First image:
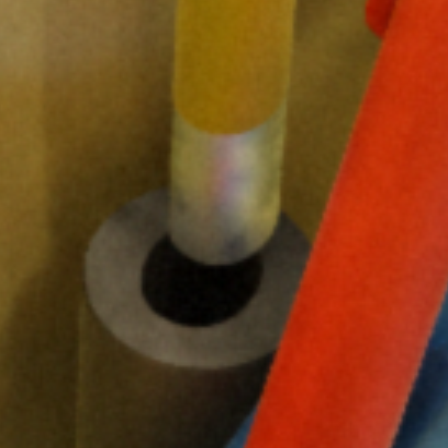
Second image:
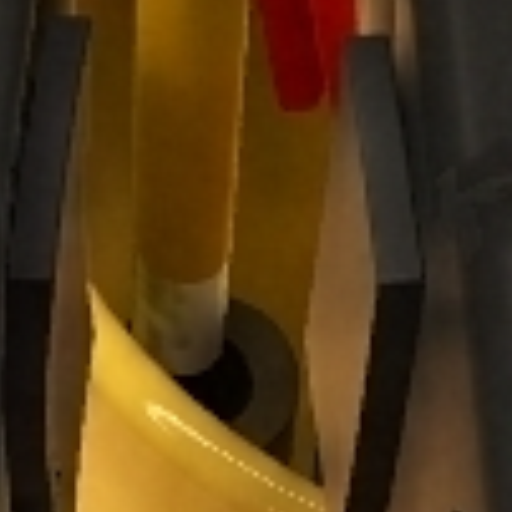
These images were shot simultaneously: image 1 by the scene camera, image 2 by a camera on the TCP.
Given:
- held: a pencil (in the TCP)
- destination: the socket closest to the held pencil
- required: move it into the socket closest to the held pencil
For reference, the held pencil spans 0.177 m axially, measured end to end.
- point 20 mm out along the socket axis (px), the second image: x=212, y=240
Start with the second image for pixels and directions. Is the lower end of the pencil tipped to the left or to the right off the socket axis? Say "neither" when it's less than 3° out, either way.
neither
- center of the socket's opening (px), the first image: x=201, y=274
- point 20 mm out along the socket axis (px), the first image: x=216, y=86
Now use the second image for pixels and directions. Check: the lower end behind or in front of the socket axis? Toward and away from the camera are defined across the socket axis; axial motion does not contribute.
behind
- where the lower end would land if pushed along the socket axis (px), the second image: x=176, y=342
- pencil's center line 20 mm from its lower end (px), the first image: x=233, y=35
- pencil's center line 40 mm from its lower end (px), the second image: x=189, y=40
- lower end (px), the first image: x=222, y=226
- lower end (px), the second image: x=176, y=336
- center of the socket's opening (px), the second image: x=201, y=376
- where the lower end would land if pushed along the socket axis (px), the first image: x=221, y=234
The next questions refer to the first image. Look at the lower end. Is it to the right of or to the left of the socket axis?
right
